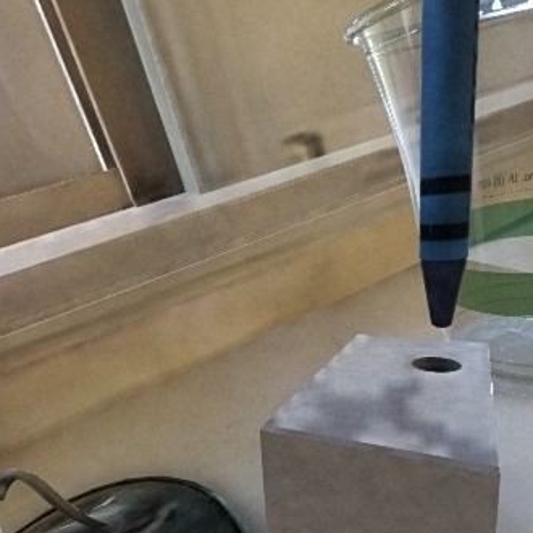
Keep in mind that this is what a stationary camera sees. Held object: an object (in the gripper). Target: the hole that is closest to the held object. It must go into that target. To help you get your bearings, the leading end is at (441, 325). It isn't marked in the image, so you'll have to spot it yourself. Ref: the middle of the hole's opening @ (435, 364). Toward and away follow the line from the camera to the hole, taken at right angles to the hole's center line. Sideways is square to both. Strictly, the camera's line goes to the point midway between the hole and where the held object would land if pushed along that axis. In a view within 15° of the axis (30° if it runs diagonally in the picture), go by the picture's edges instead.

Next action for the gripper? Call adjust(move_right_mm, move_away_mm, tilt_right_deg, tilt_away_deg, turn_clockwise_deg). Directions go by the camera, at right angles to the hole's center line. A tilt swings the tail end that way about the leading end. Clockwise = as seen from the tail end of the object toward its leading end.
adjust(-0.7, -0.8, 1, 5, 0)
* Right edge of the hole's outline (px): (462, 366)
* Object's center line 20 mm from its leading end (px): (444, 211)
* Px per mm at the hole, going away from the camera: 1.7
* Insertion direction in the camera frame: [0.05, 0.97, 0.22]
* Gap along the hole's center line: 7 mm
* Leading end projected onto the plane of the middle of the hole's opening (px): (439, 363)
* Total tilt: 5°
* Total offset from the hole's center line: 1 mm
